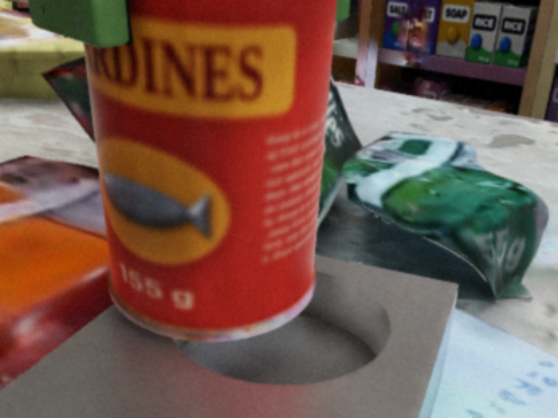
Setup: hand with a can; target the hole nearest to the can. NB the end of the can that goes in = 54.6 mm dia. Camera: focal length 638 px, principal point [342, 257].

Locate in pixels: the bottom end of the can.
[215, 276]

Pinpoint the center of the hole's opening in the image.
[282, 317]

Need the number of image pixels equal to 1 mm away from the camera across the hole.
2.1

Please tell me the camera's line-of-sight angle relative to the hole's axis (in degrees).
58

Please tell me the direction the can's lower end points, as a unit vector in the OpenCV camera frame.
[-0.10, 0.83, 0.54]

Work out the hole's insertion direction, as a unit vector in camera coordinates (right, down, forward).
[-0.08, 0.90, 0.44]

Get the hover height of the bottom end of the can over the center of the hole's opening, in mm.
4

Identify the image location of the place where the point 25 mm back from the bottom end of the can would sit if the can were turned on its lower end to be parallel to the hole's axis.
[214, 189]

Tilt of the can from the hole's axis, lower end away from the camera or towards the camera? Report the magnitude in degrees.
7° away

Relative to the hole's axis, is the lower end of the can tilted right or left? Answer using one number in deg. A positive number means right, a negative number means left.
-1

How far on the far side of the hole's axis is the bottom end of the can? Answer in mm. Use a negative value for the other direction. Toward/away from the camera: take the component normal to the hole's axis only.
15

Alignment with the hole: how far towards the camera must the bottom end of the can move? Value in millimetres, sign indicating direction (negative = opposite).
15
